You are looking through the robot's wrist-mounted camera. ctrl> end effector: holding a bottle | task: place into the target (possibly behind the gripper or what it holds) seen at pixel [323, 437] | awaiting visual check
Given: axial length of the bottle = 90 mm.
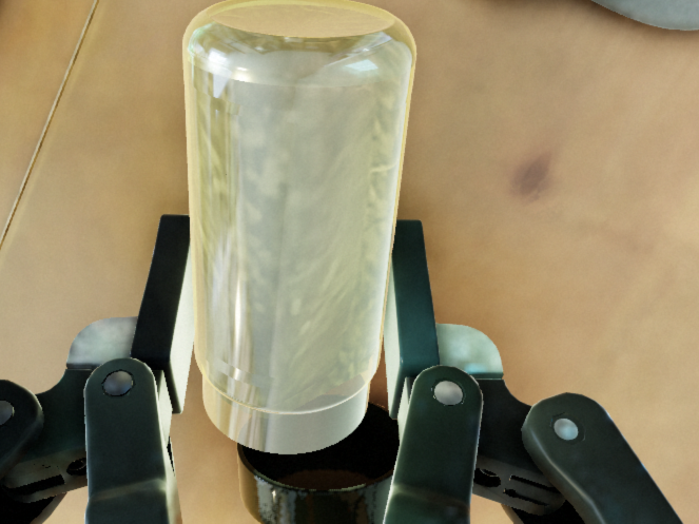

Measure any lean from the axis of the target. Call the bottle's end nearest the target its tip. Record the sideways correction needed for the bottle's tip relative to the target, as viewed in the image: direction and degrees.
Right, 4°

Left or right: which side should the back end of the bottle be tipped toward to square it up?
Left

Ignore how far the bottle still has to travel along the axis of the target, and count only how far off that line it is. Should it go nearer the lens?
No

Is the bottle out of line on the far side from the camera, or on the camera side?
On the camera side, 3.9 mm.

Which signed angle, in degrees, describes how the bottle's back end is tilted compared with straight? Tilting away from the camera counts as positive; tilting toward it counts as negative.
-13°

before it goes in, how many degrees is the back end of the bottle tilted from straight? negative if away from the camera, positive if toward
+13°

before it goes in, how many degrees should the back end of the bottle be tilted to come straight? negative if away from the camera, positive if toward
-13°

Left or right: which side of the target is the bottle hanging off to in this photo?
left

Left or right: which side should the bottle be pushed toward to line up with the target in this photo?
right
